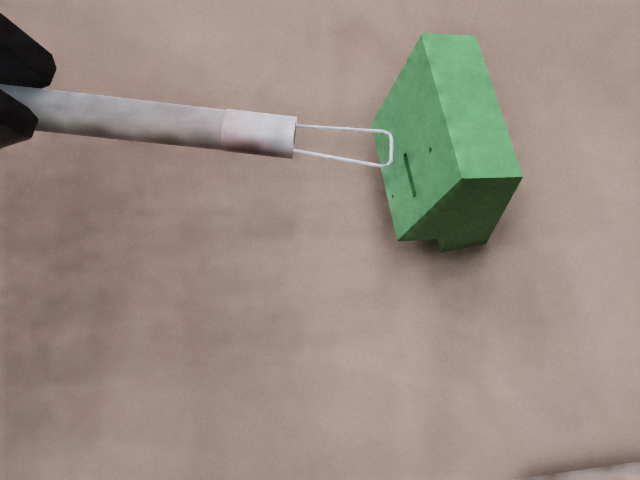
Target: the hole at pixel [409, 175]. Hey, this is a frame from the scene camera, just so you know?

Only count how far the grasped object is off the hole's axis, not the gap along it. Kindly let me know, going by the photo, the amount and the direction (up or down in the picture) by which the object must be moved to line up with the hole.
Down, 7 mm

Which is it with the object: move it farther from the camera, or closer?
Move it closer to the camera, 7 mm.

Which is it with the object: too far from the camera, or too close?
Too far from the camera, 7 mm.

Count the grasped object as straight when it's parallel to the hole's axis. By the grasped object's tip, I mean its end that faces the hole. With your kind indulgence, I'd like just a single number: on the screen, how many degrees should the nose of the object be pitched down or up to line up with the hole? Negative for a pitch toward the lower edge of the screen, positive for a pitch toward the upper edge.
+7.2°

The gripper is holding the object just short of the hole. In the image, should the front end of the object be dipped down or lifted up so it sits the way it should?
up

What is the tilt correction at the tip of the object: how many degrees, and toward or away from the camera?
15.4° away from the camera

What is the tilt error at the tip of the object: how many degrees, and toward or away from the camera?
15.4° toward the camera
